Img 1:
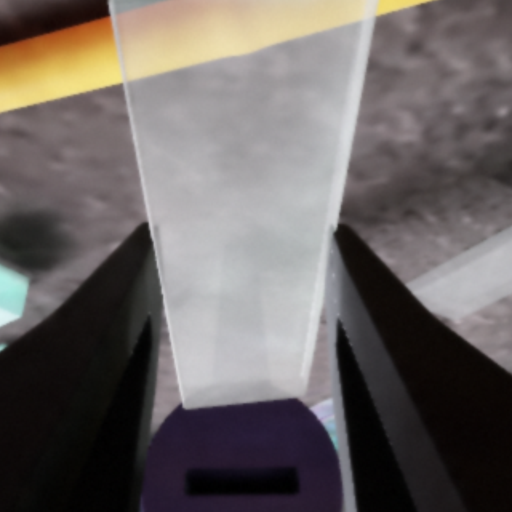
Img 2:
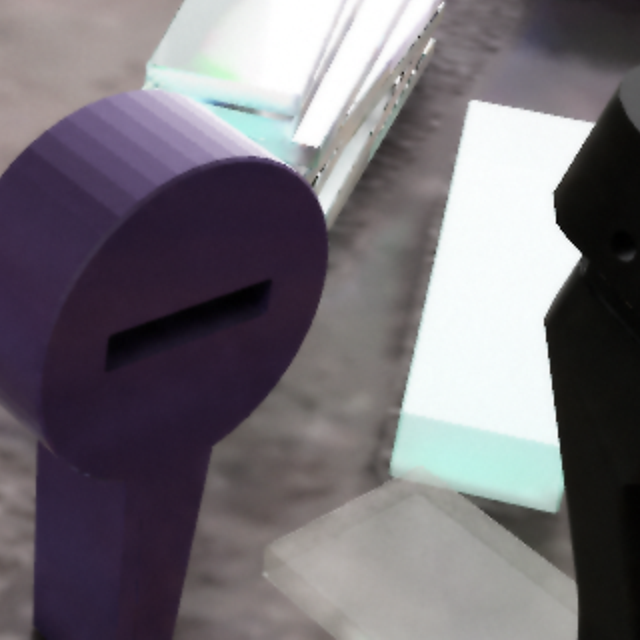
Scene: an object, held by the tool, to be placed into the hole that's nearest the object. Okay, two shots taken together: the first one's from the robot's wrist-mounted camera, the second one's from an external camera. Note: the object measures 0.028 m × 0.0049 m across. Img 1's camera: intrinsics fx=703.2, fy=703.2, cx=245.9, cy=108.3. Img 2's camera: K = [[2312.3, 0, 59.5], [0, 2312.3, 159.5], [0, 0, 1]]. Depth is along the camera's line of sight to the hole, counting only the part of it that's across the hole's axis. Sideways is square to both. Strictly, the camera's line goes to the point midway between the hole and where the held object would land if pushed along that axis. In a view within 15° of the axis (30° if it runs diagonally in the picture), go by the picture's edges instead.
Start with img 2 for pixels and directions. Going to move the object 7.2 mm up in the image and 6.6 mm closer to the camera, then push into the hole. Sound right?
Not yet. Twist the object 5° clockwise, as seen from its rear end. Then make that move, and slide it straight in.
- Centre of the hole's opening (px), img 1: [241, 481]
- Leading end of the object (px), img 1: [244, 392]
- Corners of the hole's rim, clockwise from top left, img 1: [185, 468], [298, 467], [299, 493], [184, 495]
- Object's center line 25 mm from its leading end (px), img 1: [244, 348]
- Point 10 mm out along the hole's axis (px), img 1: [242, 469]
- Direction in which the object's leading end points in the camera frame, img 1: [0.00, 0.66, 0.75]
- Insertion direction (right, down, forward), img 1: [-0.01, 0.67, 0.74]
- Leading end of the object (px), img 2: [342, 517]
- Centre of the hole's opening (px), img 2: [190, 324]
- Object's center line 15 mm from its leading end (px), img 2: [421, 582]
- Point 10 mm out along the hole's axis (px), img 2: [235, 361]
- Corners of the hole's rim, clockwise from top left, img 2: [108, 335], [272, 277], [266, 313], [104, 373]
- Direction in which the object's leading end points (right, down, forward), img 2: [-0.59, -0.44, 0.67]
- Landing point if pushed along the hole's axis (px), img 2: [179, 382]
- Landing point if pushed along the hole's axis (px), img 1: [243, 440]
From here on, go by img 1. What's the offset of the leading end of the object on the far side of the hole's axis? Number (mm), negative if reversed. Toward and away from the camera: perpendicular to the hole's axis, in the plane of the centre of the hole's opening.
9.8
